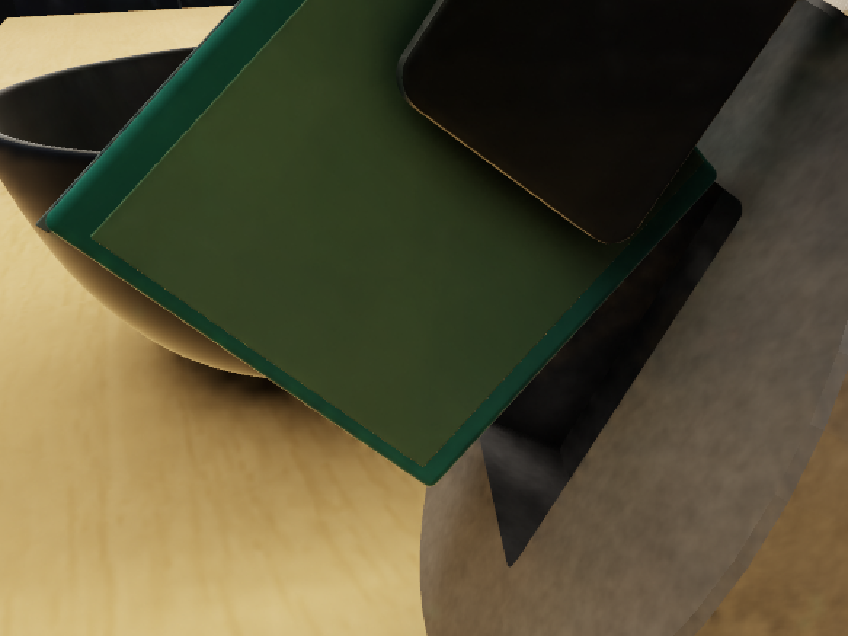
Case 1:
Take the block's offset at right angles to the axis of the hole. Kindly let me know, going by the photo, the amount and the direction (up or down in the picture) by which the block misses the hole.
Up, 1.8 mm

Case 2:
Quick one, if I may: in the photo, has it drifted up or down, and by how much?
Up, 1.8 mm

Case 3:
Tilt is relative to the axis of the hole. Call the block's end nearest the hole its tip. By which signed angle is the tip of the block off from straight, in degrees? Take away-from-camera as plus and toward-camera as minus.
+3°

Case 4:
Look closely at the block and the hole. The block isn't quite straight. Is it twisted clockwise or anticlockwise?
anticlockwise

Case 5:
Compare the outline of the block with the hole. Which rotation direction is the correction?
Clockwise

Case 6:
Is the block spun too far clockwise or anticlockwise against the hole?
anticlockwise

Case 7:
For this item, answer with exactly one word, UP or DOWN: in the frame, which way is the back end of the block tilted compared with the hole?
UP

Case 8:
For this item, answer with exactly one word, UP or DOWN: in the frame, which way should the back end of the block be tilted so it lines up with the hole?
DOWN
